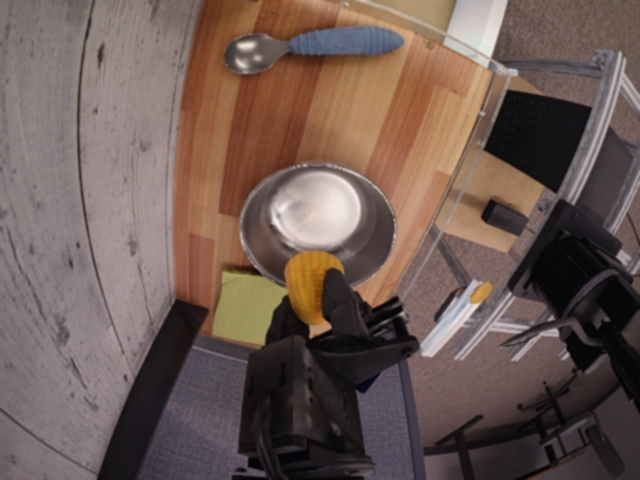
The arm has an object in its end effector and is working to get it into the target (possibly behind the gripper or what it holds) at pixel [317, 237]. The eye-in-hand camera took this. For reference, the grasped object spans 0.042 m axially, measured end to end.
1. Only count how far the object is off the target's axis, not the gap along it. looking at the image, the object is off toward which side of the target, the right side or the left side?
the left side

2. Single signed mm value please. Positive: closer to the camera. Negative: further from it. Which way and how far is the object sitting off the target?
-12

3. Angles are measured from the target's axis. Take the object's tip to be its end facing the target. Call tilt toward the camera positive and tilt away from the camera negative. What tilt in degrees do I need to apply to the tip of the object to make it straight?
-3°

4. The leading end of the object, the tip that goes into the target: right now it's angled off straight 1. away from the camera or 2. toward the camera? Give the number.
2
